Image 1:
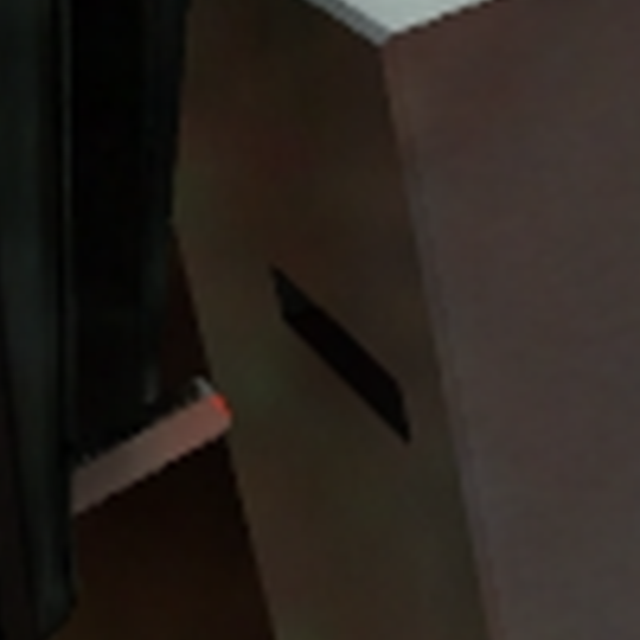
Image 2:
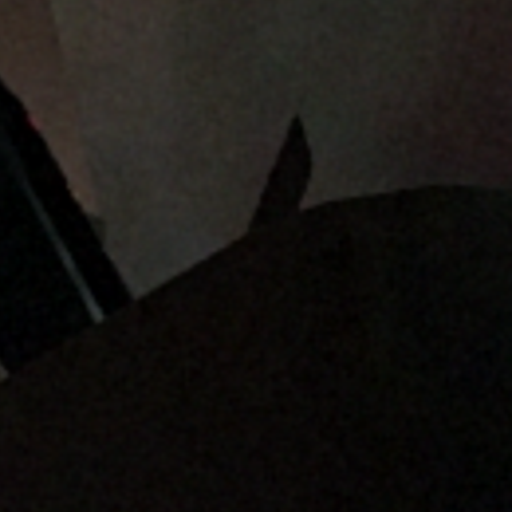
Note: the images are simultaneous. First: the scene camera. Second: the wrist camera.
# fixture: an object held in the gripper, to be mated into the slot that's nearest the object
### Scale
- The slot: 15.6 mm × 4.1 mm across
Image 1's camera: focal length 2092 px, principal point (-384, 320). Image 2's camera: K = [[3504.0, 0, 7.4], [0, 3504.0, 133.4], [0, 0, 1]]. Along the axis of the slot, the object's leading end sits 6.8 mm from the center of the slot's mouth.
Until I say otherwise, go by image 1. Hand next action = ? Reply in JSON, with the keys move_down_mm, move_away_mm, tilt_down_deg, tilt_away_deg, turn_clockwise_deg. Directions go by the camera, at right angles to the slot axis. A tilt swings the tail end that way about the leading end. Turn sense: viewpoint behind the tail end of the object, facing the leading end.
{"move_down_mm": -0.3, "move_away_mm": 0.0, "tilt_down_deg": -9, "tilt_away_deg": -11, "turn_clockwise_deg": 9}
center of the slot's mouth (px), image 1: (337, 349)
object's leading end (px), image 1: (217, 399)
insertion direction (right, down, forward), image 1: [0.94, -0.35, -0.03]
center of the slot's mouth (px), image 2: (248, 278)
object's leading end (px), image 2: (96, 258)
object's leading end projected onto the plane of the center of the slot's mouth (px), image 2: (246, 278)
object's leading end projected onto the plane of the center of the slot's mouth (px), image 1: (339, 354)
